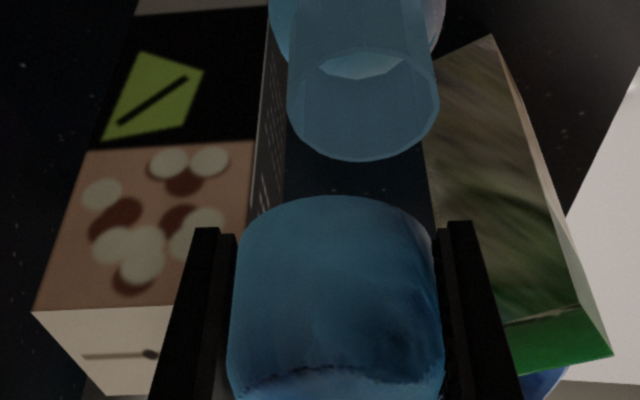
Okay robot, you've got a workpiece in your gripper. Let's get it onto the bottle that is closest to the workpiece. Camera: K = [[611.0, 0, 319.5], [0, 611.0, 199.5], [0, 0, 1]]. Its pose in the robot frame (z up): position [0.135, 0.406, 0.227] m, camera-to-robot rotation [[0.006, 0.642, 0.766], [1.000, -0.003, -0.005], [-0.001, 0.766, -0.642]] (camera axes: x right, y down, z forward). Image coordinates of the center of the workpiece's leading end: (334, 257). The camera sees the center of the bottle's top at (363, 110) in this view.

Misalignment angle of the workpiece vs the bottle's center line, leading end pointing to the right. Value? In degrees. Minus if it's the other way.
1
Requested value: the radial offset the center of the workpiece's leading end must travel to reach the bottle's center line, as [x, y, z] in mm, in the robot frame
[-13.1, 6.3, 0.0]
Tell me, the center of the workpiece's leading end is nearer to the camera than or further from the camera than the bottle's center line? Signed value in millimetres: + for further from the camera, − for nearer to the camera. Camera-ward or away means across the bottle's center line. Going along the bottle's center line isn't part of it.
12.7
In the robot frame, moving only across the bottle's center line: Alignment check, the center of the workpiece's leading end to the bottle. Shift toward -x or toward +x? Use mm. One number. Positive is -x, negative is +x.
13.1
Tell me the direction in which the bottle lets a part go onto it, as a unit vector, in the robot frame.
[0.00, 0.00, -1.00]
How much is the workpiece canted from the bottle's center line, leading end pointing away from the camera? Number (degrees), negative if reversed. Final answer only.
0
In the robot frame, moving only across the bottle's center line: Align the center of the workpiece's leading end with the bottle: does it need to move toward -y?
No
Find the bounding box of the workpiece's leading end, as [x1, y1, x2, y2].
[238, 195, 431, 305]
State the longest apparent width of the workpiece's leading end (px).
194
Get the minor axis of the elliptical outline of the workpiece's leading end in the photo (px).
110
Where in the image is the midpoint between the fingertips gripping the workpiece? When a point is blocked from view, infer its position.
(334, 259)
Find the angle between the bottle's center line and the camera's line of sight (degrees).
42
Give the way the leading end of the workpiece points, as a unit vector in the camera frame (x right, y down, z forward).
[0.01, -0.77, 0.64]
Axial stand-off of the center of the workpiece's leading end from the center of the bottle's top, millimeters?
28.9 mm
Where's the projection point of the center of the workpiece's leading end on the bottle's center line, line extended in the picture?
(370, 216)
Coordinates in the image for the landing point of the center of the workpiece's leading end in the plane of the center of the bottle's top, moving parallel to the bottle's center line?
(332, 153)
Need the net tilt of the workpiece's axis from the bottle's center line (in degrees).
1
